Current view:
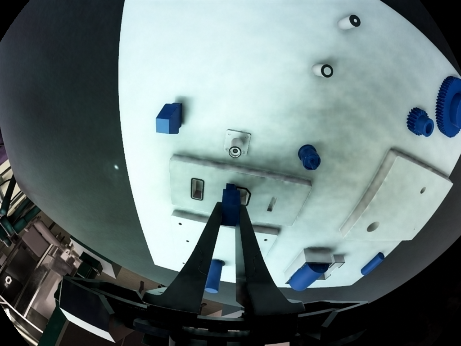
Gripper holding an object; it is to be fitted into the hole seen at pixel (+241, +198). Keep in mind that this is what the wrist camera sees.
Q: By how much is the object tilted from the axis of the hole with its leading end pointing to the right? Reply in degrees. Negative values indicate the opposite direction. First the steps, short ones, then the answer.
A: Leading end at x=230, y=192
20 mm back along its center line: x=229, y=209
If it were straight, that would be at x=227, y=209
The difference has a component of 2.4 px to the right
At about 1.41 px/mm, that's 2.4 / 1.41 = 1.7 mm
Its tail end leans asin(1.7 / 20) = 5° that way, so its leading end points to the left
So: -5
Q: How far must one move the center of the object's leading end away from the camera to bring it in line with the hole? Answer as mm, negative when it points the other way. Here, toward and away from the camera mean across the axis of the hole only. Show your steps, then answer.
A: Leading end at x=230, y=192, hole at x=241, y=198
Gap along the axis ≈ 2.6 mm
Pushed straight in, it lands at x=230, y=190
Its miss has a component of 6.6 px nearer to the camera
Scale that way ≈ 0.94 px/mm
Offset = 6.6 / 0.94 = 7.0 mm
So: +7.0
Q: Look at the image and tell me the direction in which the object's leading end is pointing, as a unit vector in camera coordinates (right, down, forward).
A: [0.02, -0.54, 0.84]
